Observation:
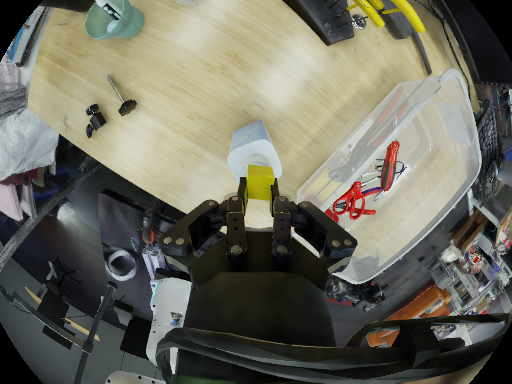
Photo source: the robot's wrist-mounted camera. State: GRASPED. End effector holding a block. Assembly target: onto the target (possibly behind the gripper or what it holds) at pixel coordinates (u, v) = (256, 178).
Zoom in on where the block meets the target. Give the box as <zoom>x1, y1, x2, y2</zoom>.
<zoom>210, 120, 310, 220</zoom>
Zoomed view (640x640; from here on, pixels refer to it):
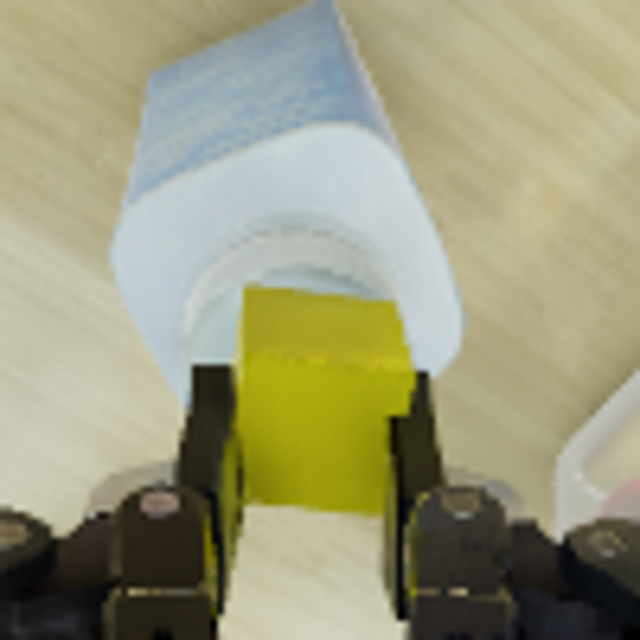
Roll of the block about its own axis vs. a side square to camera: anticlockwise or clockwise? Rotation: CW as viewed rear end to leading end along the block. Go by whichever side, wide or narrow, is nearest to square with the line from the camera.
clockwise
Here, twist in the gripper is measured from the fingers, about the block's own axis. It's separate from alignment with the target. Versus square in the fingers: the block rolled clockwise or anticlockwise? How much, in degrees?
clockwise, 8°
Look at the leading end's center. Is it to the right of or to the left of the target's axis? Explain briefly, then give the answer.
Leading end at (309, 360), target at (298, 373)
Gap along the axis ≈ 3.0 mm
Pushed straight on, it lands at (308, 352)
Its miss has a component of 12.1 px to the right
Scale that way ≈ 6.0 px/mm
Offset = 12.1 / 6.0 = 2.0 mm
Answer: right
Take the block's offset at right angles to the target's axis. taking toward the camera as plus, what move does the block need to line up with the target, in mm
-3.7 mm
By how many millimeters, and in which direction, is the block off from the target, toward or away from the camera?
3.7 mm toward the camera
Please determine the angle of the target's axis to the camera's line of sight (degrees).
28°
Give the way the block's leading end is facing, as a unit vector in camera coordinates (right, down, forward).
[-0.03, -0.52, 0.85]
